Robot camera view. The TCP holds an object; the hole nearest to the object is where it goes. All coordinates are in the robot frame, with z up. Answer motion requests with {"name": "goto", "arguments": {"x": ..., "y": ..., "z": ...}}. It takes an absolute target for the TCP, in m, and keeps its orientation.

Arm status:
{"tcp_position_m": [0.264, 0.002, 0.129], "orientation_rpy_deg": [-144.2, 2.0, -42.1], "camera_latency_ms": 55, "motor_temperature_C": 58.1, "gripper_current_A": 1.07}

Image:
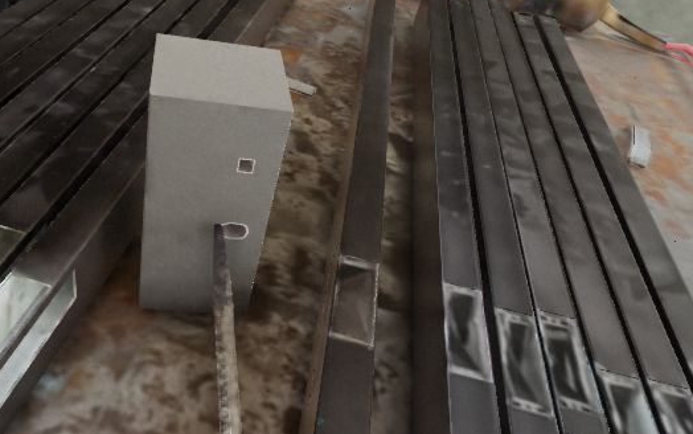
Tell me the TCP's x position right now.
0.264 m
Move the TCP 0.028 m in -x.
{"name": "goto", "arguments": {"x": 0.236, "y": 0.002, "z": 0.129}}
